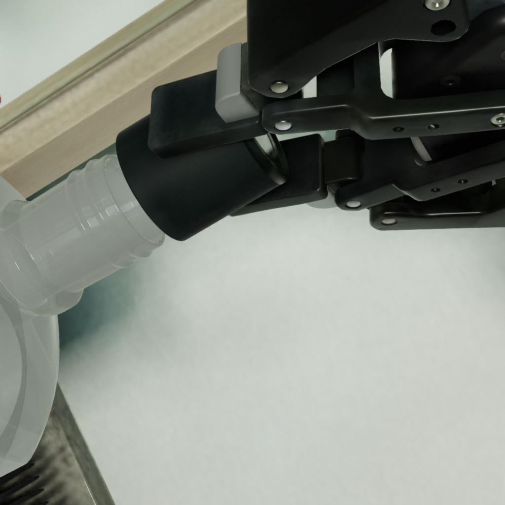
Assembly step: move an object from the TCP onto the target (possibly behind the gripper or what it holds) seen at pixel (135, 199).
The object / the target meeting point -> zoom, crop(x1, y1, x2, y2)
crop(50, 90, 250, 290)
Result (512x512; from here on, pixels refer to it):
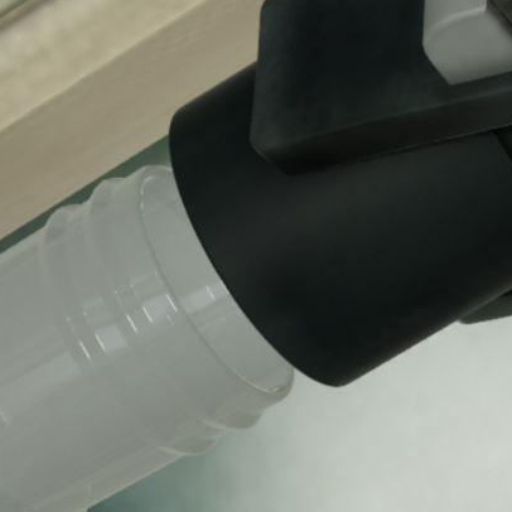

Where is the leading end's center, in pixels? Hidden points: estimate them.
[264, 247]

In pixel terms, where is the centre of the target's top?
[219, 280]

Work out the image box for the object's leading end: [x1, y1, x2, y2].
[166, 107, 355, 388]

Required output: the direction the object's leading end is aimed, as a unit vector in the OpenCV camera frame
[-0.85, 0.46, 0.26]

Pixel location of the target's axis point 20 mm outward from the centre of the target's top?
[349, 203]

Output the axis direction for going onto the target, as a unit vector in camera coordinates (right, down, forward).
[-0.85, 0.47, 0.25]

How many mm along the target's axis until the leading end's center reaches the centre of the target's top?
6 mm

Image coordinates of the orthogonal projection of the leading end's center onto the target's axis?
[259, 256]

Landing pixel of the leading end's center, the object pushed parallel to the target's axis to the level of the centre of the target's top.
[224, 271]

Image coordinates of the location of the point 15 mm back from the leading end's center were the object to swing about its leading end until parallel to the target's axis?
[361, 190]

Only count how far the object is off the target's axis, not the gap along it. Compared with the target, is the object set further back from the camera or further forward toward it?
Further back

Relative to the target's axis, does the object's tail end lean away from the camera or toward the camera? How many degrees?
Toward, 1°
